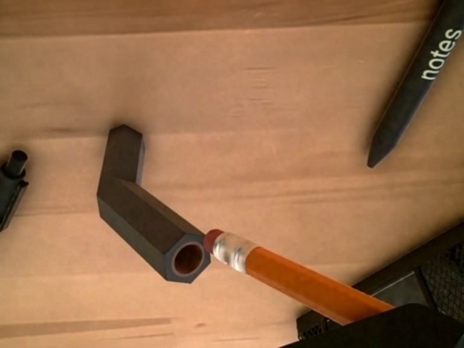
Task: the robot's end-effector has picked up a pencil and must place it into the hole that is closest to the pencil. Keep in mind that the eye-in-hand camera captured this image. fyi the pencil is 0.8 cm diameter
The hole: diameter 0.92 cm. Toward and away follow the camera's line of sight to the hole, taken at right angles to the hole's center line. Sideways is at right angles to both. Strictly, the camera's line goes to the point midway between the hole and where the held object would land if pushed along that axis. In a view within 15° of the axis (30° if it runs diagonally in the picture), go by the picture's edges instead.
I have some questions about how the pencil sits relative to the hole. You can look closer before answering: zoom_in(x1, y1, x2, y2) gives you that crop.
zoom_in(140, 120, 310, 290)
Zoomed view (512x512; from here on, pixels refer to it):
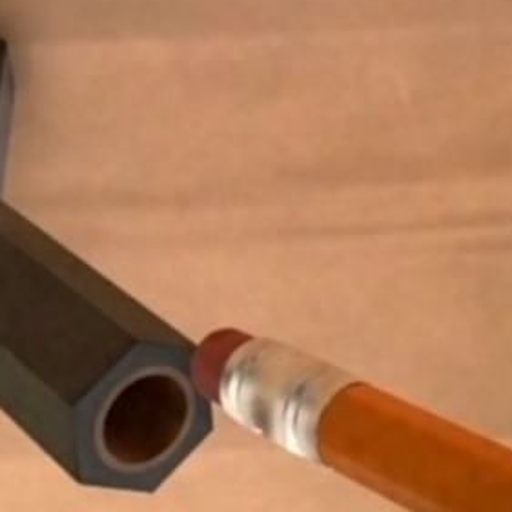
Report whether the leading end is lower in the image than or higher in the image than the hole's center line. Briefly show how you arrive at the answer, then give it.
Leading end at [217, 361], hole at [145, 419]
Gap along the axis ≈ 6.9 mm
Pushed straight in, it lands at [176, 330]
Its miss has a component of 88.5 px toward the top of the picture
Scale that way ≈ 10.85 px/mm
Offset = 88.5 / 10.85 = 8.2 mm
=> Higher
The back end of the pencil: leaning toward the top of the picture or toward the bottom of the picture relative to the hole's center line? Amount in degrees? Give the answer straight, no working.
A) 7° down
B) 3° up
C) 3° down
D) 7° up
D
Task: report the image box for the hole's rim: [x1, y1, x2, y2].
[102, 374, 187, 464]
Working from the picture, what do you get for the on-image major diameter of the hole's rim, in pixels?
99 px
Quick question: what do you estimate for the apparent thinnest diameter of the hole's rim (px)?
73 px
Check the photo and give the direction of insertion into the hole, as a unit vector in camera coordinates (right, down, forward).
[-0.57, -0.31, 0.76]
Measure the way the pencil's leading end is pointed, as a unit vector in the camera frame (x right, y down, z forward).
[-0.62, -0.20, 0.76]
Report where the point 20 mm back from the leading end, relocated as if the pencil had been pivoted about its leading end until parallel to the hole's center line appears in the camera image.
[353, 462]
